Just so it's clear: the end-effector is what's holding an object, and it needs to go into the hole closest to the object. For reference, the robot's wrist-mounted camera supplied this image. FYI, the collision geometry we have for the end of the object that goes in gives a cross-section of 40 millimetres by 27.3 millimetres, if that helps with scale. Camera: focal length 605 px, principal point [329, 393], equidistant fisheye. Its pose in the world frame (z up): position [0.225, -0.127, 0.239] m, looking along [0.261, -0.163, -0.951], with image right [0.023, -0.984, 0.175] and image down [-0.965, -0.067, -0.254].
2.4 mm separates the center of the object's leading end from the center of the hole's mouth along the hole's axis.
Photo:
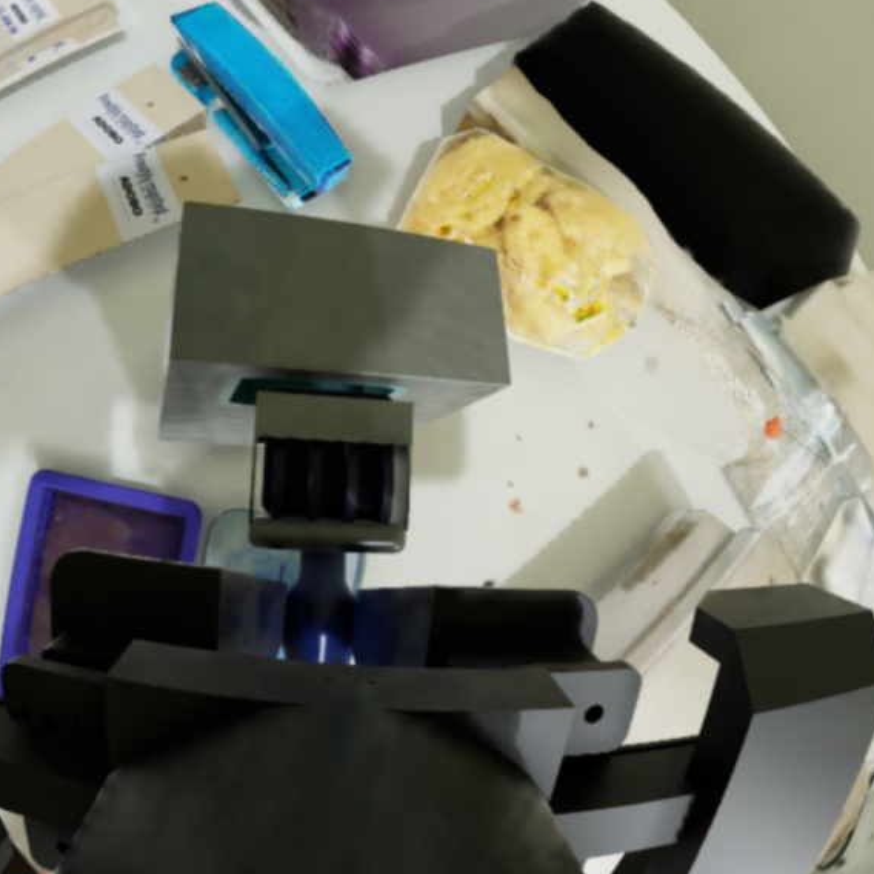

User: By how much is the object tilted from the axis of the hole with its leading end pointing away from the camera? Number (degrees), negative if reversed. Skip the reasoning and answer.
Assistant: -5
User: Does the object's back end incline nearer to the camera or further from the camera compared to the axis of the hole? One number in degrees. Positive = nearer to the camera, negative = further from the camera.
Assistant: -5
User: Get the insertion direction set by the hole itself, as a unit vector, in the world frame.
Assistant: [1.00, 0.03, 0.00]
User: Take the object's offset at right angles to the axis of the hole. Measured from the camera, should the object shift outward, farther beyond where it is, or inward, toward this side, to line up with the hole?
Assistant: Outward
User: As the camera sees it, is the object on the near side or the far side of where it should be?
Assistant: the near side
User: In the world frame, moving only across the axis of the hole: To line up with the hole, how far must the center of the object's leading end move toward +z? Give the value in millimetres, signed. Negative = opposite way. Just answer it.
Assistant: -13.7
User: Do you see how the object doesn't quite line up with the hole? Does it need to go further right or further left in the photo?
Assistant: It needs to go further left.
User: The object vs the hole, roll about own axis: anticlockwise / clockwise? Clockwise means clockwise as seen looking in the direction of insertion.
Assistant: anticlockwise
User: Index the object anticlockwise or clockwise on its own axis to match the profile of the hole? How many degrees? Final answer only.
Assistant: clockwise, 10 degrees
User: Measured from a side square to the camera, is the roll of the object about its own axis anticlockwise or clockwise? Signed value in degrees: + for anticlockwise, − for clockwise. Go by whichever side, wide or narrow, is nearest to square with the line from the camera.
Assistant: -7
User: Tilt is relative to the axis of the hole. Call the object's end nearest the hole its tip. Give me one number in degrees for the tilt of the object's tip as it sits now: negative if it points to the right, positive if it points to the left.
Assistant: -3°
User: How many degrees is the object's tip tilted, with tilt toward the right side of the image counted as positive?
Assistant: 3°
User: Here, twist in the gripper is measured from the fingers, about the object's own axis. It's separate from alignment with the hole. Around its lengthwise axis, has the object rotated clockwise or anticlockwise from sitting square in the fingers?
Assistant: clockwise
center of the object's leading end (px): [331, 392]
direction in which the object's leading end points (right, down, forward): [0.05, -0.98, 0.17]
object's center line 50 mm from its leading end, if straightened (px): [332, 580]
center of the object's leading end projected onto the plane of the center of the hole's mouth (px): [331, 384]
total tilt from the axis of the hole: 6 degrees
